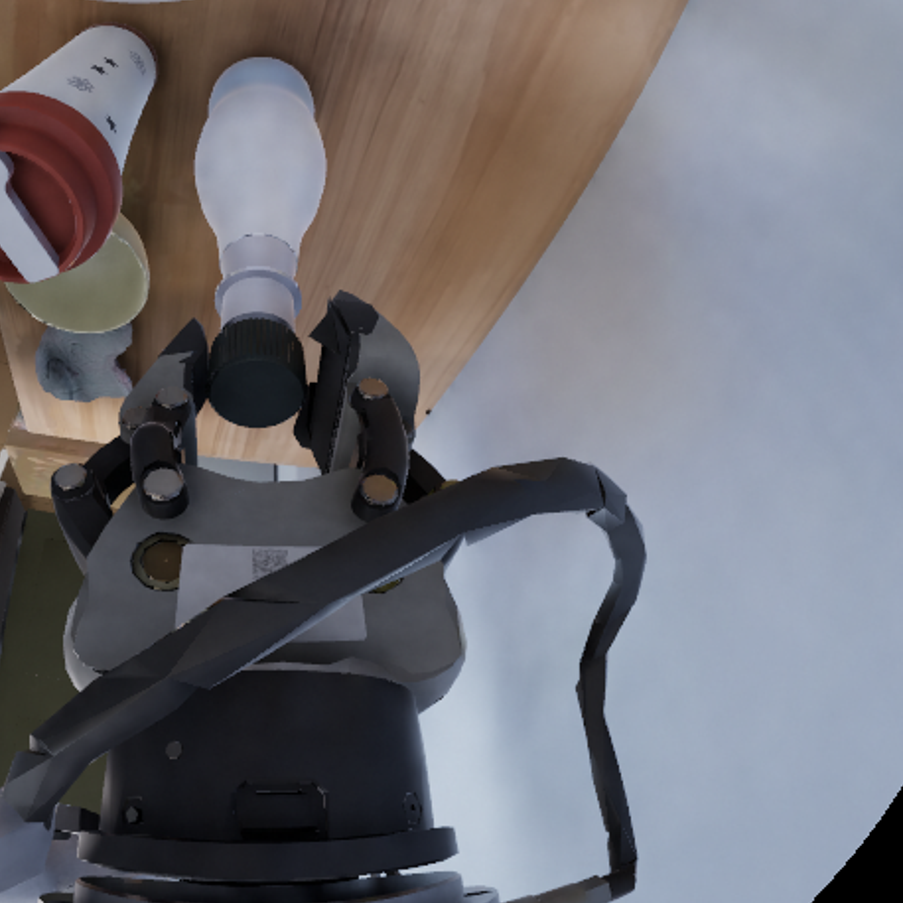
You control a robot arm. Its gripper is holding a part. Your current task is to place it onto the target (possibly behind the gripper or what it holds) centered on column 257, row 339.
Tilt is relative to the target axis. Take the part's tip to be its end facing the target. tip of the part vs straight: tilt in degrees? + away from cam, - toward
+10°
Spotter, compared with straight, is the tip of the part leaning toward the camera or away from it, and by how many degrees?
Away from the camera, 10°
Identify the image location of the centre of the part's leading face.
(256, 356)
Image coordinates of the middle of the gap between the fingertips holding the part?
(256, 342)
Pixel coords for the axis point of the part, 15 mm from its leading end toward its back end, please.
(256, 386)
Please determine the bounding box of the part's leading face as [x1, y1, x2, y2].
[210, 317, 304, 390]
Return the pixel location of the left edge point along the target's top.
(219, 338)
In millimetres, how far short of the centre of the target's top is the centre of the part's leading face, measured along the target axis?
8.0 mm
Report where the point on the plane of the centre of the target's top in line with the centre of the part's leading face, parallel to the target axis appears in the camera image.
(257, 338)
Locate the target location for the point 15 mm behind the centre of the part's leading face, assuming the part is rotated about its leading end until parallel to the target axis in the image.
(256, 392)
